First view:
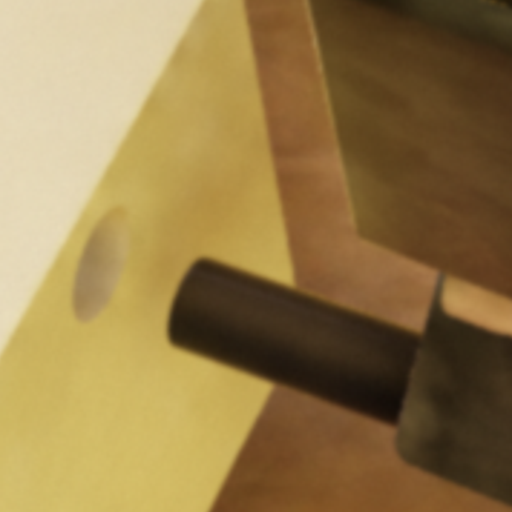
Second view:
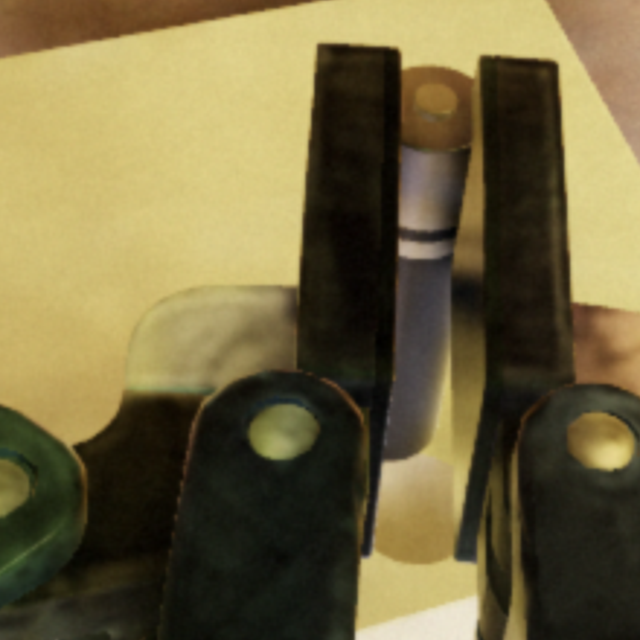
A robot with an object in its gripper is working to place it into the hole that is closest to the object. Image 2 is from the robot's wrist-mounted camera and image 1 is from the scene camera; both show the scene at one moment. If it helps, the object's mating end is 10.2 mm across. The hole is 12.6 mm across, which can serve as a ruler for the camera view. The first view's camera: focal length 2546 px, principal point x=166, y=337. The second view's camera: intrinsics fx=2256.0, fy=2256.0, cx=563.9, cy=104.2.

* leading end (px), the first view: x=185, y=300
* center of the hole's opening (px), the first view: x=101, y=264
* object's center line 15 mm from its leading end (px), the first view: x=318, y=347
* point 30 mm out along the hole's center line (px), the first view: x=370, y=356
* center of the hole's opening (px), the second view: x=415, y=508
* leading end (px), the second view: x=384, y=422
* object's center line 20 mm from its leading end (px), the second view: x=405, y=288
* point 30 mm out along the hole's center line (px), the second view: x=458, y=322
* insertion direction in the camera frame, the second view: [-0.17, 0.67, 0.72]
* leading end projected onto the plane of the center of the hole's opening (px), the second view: x=375, y=467
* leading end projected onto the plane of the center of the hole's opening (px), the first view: x=119, y=277

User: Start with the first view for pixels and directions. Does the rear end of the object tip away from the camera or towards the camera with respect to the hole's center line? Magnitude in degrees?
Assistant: 2.2 degrees away

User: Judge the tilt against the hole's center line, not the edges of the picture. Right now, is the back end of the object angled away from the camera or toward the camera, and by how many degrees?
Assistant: Away from the camera, 2.2 degrees

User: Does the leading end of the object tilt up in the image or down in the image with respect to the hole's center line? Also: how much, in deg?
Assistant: 0.7 degrees up

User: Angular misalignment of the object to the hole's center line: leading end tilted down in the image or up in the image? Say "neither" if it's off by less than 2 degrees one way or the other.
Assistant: neither

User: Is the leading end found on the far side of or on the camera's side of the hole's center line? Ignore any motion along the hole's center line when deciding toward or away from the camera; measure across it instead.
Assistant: far side

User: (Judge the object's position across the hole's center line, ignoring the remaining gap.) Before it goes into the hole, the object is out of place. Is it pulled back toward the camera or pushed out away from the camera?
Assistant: Pushed out
